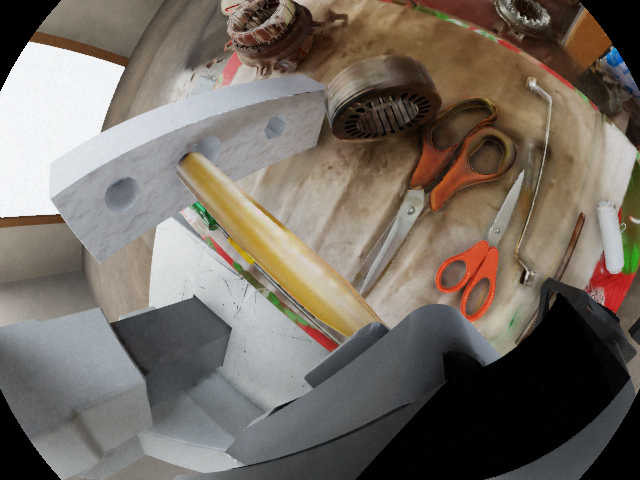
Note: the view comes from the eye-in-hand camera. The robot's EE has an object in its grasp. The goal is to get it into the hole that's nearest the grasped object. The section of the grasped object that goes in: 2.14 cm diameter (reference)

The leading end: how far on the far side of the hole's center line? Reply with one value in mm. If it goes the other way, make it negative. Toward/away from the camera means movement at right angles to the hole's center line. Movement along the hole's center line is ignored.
-14
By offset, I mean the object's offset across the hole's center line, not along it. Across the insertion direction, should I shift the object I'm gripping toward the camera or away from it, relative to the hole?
I should shift it away from the camera.
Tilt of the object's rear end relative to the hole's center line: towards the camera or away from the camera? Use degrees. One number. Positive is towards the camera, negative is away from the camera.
-1
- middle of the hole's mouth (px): (206, 152)
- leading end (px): (188, 164)
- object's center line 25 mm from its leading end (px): (207, 184)
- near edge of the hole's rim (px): (197, 142)
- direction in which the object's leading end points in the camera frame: [-0.73, -0.64, 0.23]
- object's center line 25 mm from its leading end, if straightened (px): (206, 184)
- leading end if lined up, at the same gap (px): (213, 159)
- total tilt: 2°
